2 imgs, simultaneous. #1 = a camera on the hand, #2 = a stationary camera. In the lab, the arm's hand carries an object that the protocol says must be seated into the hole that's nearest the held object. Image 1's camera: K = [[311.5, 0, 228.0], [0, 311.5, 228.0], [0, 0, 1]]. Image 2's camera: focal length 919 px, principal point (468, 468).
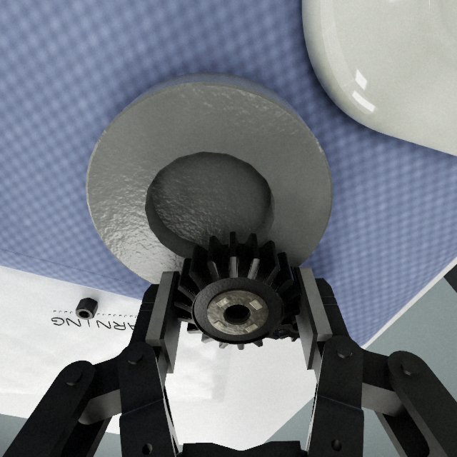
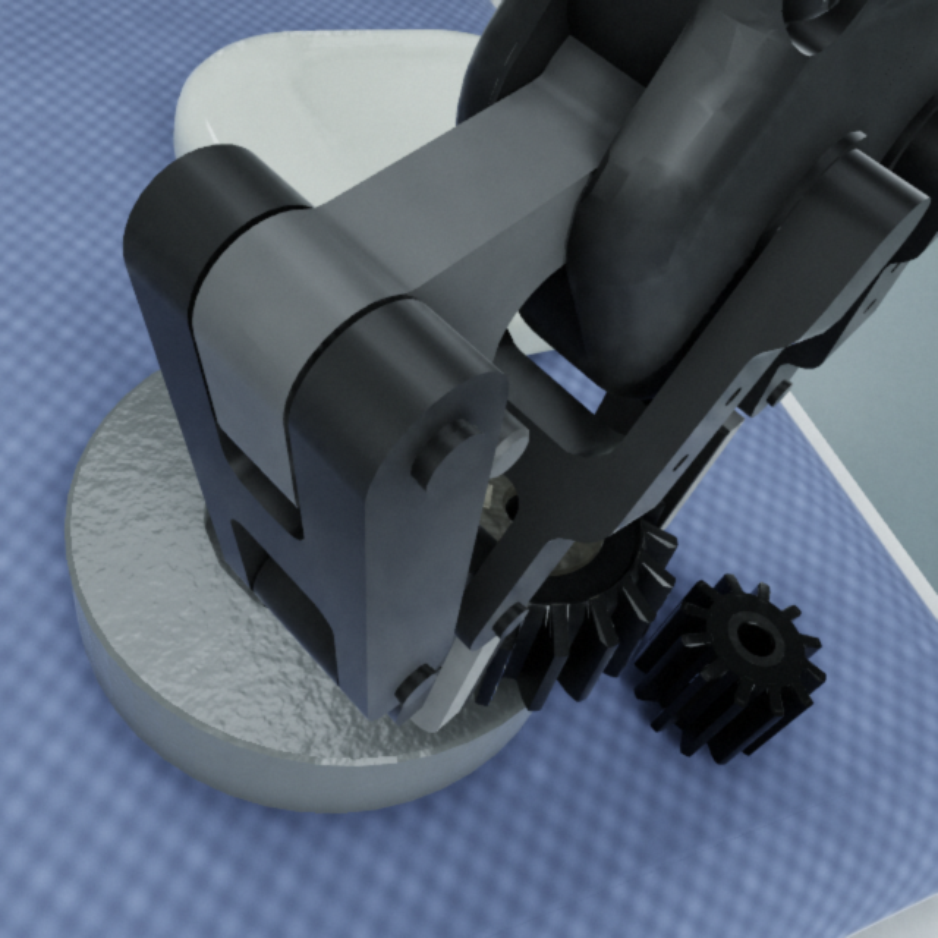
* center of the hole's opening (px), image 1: (210, 214)
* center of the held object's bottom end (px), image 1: (236, 278)
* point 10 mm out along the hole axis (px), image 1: (209, 227)
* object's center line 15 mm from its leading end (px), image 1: (237, 301)
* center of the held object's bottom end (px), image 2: (507, 583)
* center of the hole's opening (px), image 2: (348, 508)
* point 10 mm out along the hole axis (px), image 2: (355, 476)
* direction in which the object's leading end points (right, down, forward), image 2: [-0.18, 0.65, 0.73]
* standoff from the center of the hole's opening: 5 mm
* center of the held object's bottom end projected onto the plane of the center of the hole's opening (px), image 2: (500, 596)
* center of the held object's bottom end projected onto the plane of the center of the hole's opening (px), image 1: (236, 271)

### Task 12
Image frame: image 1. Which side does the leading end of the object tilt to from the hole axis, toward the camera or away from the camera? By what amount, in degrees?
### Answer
3.8° away

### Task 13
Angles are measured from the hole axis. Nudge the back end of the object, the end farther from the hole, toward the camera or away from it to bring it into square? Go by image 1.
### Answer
Away from it

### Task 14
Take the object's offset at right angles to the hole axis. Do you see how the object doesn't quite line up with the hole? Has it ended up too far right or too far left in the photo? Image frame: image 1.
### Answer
It's ended up too far right.

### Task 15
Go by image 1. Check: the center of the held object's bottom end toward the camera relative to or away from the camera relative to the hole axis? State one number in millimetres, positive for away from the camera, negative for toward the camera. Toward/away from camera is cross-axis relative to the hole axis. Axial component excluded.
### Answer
32

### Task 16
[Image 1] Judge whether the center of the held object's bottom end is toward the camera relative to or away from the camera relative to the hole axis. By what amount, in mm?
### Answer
32 mm away

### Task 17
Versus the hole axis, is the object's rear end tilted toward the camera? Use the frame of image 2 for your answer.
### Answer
no

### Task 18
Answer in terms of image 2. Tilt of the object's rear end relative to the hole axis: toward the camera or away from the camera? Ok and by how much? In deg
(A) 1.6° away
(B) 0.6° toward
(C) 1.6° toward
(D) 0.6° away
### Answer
A
